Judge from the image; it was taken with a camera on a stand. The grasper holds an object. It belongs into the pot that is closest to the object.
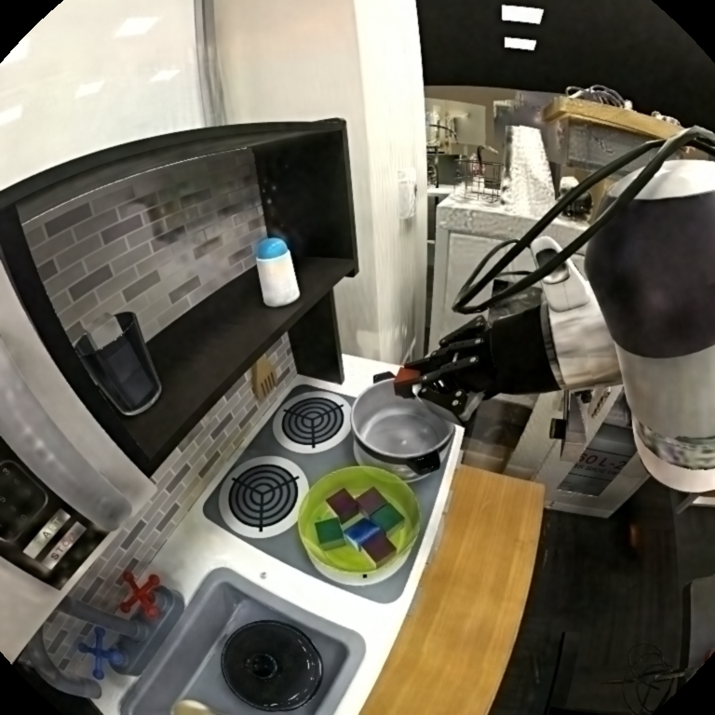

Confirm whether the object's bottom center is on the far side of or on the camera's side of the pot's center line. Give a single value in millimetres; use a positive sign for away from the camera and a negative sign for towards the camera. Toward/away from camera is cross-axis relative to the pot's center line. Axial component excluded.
+22.6
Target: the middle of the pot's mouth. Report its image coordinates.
(403,412)
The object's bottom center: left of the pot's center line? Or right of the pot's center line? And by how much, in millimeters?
Right, 4.8 mm
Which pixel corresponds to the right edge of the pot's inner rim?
(453,413)
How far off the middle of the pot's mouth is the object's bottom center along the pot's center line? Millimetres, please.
15.6 mm
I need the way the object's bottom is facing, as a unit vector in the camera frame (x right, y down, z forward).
[0.19, 0.69, 0.70]
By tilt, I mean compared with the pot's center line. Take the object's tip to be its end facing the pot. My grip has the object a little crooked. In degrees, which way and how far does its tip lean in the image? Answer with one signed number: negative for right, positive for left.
-5.2°
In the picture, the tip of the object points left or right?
right
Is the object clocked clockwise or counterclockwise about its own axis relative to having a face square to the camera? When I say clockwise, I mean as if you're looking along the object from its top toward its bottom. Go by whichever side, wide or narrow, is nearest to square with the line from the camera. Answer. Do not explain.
Clockwise
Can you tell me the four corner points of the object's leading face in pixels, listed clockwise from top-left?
(402,379), (421,384), (414,400), (395,395)
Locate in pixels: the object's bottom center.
(408,389)
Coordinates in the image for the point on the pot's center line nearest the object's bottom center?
(403,403)
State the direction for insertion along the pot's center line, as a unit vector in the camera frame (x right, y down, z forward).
[0.08, 0.79, 0.61]
